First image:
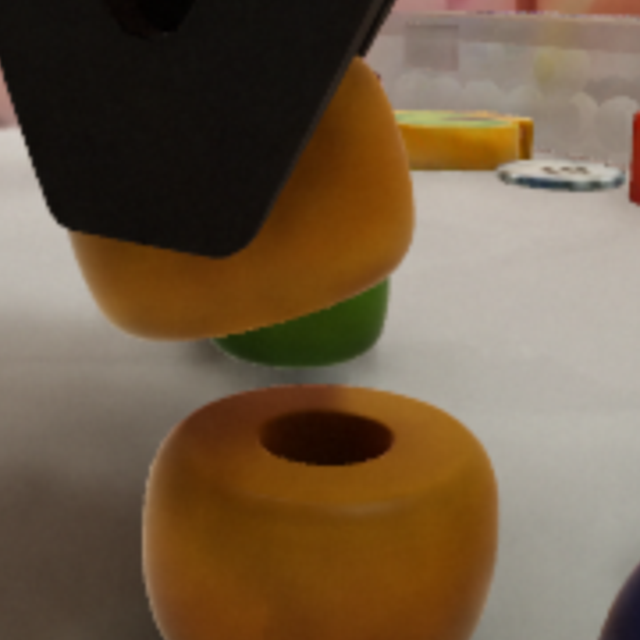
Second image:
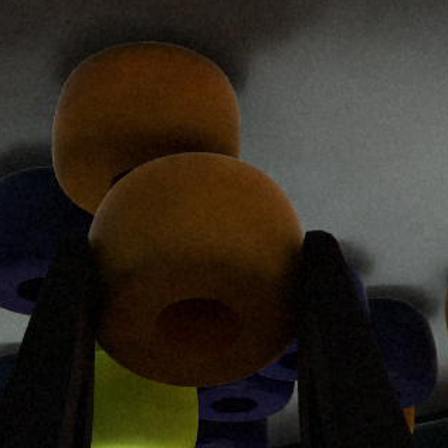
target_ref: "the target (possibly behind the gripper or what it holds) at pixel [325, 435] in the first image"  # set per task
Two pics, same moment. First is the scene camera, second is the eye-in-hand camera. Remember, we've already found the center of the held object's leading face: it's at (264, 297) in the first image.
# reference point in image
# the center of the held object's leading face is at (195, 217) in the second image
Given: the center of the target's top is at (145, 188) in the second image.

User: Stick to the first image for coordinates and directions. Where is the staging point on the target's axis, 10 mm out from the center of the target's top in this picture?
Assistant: (330, 313)
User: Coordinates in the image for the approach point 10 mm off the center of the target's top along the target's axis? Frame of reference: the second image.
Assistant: (142, 250)
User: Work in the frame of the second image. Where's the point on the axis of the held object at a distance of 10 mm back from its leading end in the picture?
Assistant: (196, 273)
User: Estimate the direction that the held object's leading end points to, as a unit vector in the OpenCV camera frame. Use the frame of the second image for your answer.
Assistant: [-0.05, -0.56, 0.82]
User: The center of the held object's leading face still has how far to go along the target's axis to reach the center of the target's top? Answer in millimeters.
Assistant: 9 mm
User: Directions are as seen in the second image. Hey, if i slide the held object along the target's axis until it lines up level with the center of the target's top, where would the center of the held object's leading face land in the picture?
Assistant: (196, 163)
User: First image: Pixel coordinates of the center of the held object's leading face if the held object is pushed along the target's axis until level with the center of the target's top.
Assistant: (262, 392)
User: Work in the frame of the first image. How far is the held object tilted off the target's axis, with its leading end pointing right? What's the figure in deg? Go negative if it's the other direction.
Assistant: 16
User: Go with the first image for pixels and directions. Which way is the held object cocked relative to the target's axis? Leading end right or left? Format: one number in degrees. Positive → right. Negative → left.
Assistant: 16
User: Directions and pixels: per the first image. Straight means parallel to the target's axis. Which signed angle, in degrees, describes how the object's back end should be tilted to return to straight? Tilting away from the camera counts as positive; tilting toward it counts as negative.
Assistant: -4°
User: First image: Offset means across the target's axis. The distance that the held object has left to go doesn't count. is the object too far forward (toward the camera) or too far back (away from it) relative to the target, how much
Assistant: too far back, 9 mm
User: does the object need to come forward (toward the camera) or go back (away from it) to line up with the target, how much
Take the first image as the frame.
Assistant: forward, 9 mm
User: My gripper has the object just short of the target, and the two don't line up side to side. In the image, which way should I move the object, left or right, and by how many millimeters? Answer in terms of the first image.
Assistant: Right, 5 mm
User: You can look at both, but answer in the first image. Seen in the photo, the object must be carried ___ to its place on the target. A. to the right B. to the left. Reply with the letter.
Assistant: A
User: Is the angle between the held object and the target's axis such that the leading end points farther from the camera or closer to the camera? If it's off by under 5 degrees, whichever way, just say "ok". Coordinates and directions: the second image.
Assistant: farther
